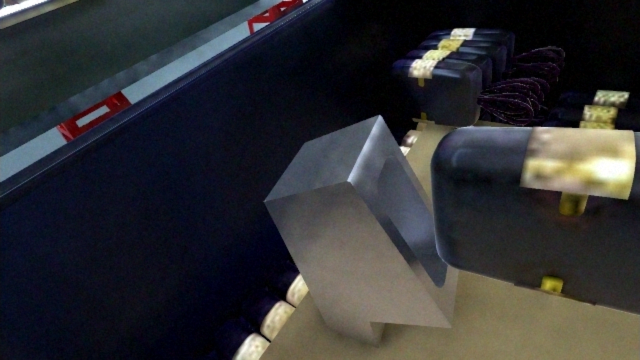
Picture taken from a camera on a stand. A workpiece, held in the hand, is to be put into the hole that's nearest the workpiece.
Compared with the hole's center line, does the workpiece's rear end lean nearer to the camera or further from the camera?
Further
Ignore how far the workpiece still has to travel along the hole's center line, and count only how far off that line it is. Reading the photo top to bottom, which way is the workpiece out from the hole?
Toward the top
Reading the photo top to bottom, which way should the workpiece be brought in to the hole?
Toward the bottom
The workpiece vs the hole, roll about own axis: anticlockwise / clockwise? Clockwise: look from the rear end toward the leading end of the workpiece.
Clockwise
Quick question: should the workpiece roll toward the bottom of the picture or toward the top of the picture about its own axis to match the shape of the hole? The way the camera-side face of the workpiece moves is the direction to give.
Down
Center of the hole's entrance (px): (417, 223)
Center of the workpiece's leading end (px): (436, 199)
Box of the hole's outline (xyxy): [372, 146, 450, 296]
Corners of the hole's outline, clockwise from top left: (390, 146), (450, 246), (442, 296), (372, 192)
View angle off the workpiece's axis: 77.0°
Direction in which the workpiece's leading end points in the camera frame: [-0.84, -0.12, 0.54]
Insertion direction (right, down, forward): [-0.75, 0.20, 0.63]
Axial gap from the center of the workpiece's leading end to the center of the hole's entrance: 10 mm
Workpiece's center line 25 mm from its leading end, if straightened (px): (505, 188)
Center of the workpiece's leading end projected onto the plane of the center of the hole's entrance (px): (413, 203)
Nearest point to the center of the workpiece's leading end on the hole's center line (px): (440, 221)
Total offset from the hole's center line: 8 mm
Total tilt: 20.0°
